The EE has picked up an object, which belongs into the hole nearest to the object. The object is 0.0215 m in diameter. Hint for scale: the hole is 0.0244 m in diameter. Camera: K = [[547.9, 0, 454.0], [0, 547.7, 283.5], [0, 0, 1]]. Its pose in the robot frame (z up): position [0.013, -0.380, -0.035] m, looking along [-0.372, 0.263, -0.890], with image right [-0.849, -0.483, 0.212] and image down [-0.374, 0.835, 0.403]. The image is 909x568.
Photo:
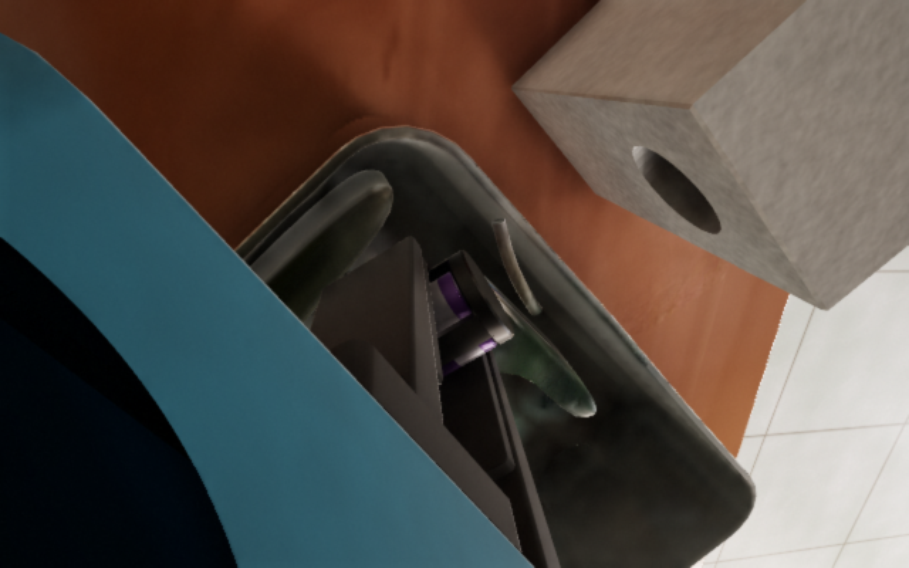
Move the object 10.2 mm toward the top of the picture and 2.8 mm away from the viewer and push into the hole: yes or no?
No. That move goes the wrong way. Swing the object's tail end 11° toward the bottom of the picture, pivoting on its leading end. Move the object 10.2 mm toward the bottom of the picture and 2.8 mm away from the viewer. Then push it straight in.
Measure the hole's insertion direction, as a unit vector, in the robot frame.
[-0.32, -0.95, 0.00]
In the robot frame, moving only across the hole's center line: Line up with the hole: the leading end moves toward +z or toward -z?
+z
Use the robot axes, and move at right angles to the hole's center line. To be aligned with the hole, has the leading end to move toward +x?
No
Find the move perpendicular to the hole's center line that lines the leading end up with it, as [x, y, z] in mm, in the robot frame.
[-9.7, 3.2, 3.0]
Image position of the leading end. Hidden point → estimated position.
(489,291)
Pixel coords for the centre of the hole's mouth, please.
(674,190)
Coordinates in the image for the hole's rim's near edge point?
(690,180)
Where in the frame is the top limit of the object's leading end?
(463,248)
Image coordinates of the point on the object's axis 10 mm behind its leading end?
(449,315)
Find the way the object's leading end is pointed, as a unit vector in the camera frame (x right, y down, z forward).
[0.85, -0.51, -0.15]
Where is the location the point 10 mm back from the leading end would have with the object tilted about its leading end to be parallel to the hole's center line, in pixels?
(454,323)
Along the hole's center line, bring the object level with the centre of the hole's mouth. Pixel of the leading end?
(642,152)
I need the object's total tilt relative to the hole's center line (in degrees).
11°
